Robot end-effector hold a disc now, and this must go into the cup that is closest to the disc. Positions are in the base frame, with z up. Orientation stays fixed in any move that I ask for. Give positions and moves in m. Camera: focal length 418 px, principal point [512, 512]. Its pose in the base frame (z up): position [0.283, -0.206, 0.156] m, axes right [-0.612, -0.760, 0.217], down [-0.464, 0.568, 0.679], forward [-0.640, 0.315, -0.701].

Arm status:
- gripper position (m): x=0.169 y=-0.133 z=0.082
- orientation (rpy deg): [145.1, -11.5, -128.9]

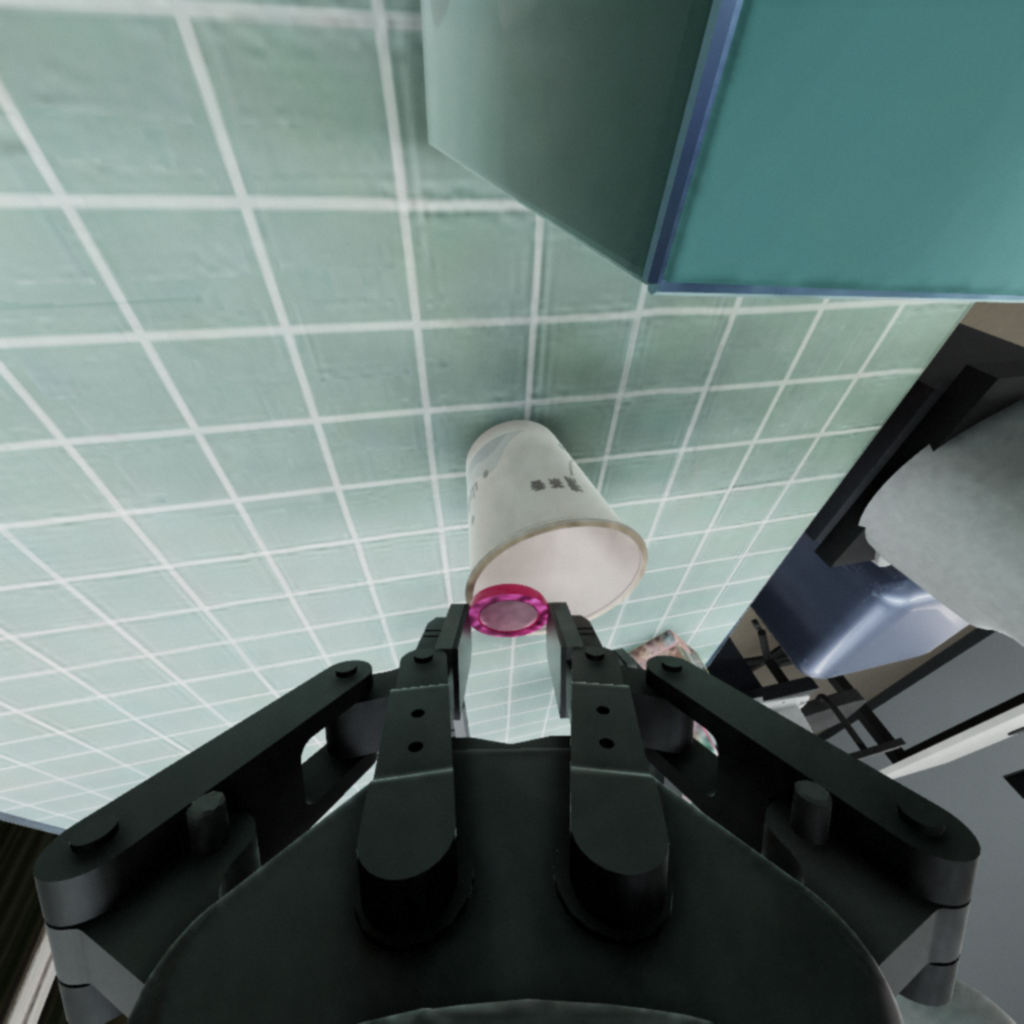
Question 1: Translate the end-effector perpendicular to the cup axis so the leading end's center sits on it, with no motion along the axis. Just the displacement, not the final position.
x=-0.016 y=-0.015 z=0.000
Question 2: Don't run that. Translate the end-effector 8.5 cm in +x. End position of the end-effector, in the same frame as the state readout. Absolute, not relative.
x=0.254 y=-0.133 z=0.082
